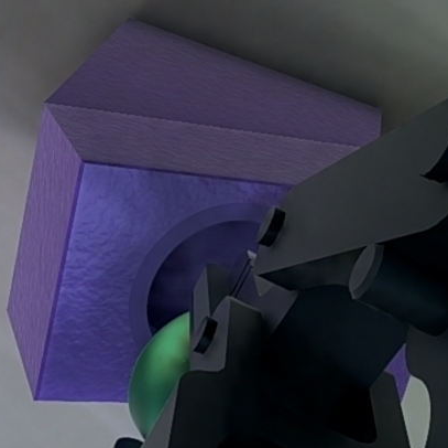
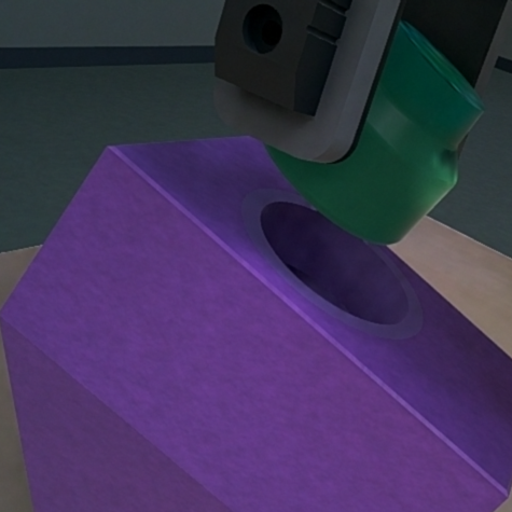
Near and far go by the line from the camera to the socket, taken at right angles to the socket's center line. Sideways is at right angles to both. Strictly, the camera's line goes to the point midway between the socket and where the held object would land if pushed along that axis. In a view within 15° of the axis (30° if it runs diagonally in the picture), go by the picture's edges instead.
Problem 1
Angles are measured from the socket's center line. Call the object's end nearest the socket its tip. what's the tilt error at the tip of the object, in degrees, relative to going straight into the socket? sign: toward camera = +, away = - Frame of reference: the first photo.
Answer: +3.6°

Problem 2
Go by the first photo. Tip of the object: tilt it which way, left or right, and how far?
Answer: 3.4° to the right

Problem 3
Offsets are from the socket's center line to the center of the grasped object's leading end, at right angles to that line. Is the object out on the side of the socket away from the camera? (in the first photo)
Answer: Yes

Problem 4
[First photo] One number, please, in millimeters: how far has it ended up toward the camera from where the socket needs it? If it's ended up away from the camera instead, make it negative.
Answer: -1.1 mm

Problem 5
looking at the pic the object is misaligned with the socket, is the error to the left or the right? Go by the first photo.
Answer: to the left
